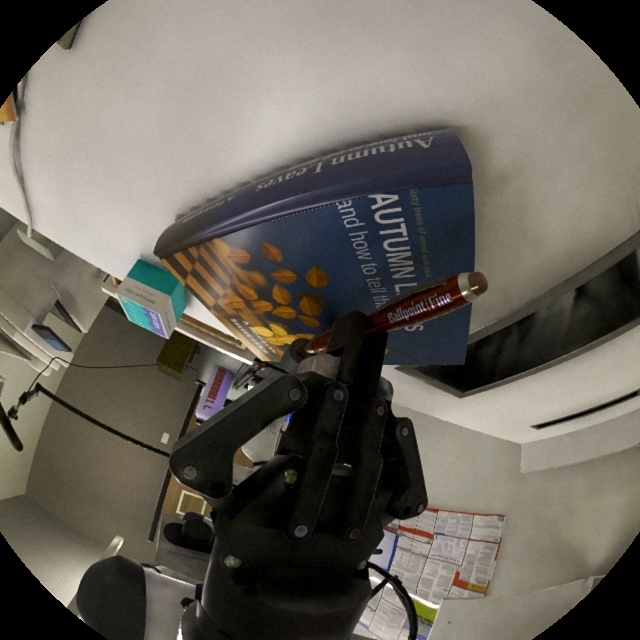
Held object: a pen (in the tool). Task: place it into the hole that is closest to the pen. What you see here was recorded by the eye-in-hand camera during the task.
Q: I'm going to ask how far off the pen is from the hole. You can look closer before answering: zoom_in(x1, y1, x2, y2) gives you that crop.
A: zoom_in(240, 280, 340, 380)
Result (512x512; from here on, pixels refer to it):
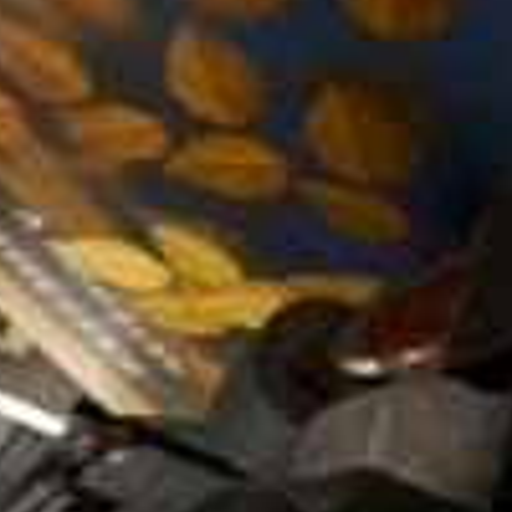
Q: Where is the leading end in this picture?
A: (344, 355)
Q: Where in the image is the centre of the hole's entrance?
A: (327, 365)
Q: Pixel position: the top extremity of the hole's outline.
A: (328, 327)
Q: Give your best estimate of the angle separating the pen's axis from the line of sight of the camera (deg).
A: 28°
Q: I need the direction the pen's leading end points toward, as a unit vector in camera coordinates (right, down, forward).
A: [-0.48, 0.26, 0.84]
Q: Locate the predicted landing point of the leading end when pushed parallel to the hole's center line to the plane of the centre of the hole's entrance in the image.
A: (339, 360)
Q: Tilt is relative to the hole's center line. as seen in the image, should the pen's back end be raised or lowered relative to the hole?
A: it should be raised.
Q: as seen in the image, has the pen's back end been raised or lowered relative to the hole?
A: it's been lowered.
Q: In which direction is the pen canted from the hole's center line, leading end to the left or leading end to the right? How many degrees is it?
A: Left, 7°
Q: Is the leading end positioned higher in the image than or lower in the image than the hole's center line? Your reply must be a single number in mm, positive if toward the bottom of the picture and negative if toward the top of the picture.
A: -1.1
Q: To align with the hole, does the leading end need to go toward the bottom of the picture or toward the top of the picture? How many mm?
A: Down, 1.1 mm
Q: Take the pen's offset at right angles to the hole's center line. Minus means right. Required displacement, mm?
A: 1.8 mm
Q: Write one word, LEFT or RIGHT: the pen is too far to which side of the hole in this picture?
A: RIGHT
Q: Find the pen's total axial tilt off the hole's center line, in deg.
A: 12°
